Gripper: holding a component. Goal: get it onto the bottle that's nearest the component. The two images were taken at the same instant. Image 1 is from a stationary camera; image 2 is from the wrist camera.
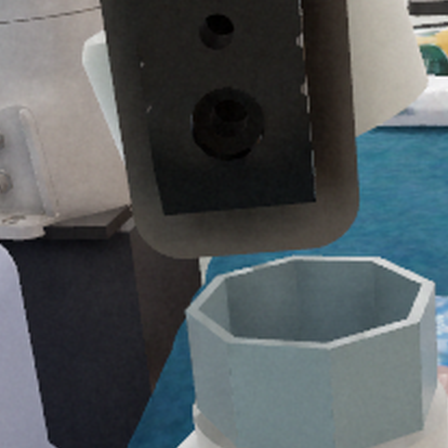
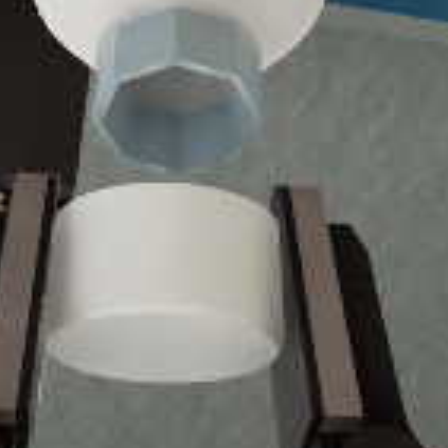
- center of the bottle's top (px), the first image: (309, 296)
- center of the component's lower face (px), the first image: (274, 129)
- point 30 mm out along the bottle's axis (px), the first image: (291, 51)
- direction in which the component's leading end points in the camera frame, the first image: [0.37, 0.88, 0.29]
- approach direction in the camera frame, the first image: [0.14, 0.93, 0.35]
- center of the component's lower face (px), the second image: (166, 231)
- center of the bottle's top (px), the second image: (178, 120)
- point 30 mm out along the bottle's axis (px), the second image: (176, 274)
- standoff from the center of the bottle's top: 21 mm
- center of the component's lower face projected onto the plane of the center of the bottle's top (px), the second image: (168, 129)
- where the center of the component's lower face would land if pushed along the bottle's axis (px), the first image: (288, 293)
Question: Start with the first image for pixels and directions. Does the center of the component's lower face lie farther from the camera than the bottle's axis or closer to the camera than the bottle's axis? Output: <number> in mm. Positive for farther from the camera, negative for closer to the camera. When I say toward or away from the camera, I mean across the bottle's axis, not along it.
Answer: 2
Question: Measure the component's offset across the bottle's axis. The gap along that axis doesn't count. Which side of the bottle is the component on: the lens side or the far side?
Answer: the far side
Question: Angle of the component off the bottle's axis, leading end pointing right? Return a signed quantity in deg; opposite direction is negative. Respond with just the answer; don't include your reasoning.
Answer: 14
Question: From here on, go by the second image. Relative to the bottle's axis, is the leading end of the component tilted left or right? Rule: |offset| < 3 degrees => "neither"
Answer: neither
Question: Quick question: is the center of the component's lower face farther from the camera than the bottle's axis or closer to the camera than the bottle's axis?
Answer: farther
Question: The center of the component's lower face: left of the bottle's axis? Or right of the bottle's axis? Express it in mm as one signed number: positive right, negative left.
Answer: -2
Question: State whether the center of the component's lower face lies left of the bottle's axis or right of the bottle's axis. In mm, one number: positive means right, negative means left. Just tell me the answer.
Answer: -2
